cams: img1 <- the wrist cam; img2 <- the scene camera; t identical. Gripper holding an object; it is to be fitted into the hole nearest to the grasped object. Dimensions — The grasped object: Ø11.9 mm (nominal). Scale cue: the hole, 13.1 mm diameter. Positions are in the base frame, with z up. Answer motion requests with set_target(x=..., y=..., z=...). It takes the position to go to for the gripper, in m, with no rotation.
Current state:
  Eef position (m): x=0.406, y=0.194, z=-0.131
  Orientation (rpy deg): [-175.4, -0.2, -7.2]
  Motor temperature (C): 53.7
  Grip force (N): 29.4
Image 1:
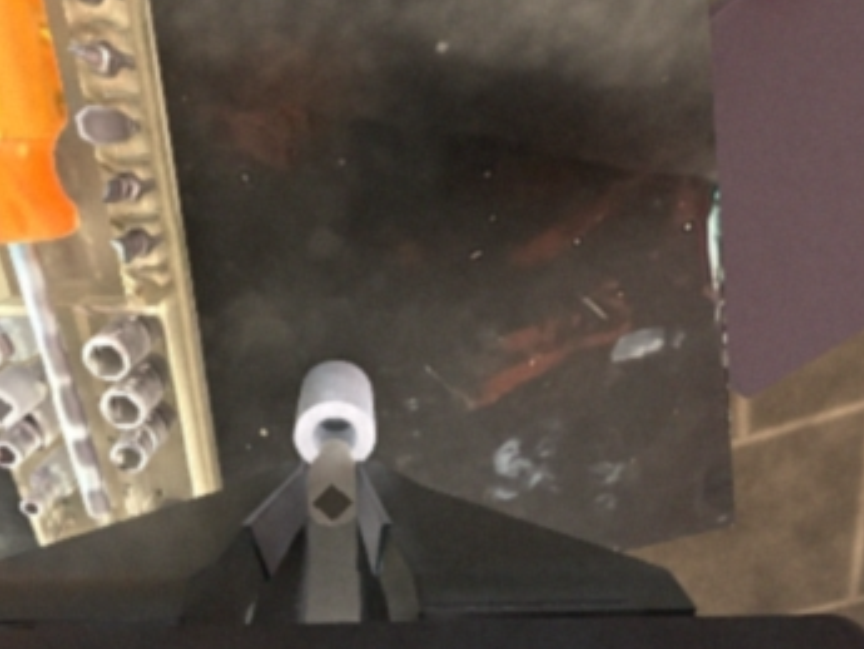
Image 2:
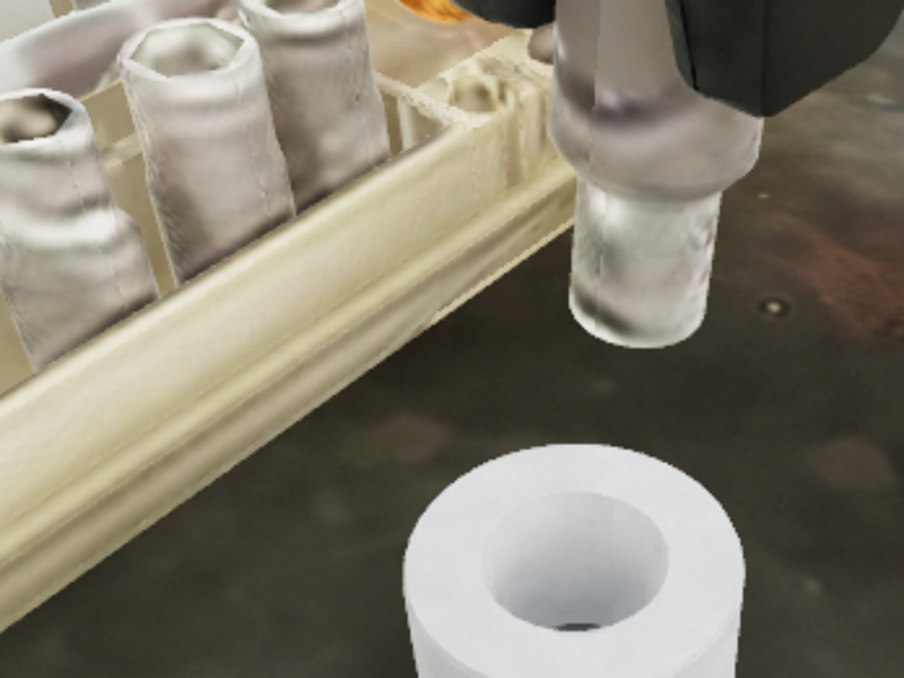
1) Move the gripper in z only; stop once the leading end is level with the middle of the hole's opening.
set_target(x=0.406, y=0.194, z=-0.149)
